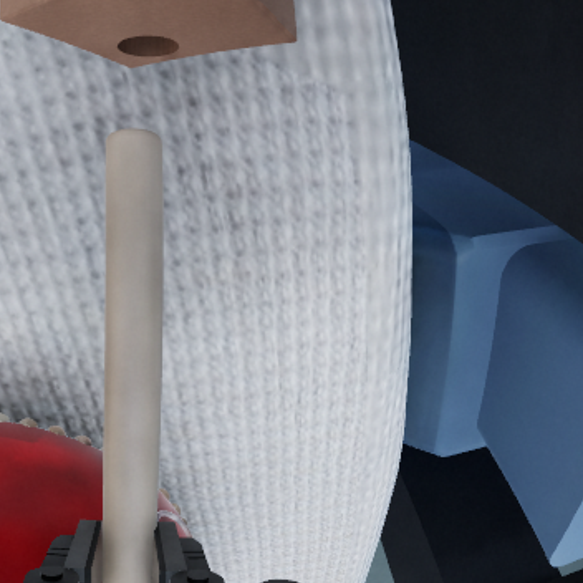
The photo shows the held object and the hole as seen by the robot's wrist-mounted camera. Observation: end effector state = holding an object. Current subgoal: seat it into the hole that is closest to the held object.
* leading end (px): [133, 134]
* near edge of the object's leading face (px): [133, 125]
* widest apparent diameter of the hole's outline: 62 px
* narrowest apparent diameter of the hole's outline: 21 px
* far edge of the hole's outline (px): [148, 56]
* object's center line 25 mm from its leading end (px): [134, 221]
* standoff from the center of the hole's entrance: 25.3 mm
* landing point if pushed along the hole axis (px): [132, 51]
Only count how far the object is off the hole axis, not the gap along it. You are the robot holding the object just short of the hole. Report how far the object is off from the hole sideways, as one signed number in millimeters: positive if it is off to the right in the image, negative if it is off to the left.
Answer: -4.4 mm
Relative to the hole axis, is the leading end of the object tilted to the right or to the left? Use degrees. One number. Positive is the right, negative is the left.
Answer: 0
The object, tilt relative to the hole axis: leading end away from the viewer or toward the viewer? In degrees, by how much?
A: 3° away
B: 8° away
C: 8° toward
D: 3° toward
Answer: B
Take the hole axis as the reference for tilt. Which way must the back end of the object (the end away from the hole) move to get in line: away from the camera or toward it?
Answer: Away from the camera
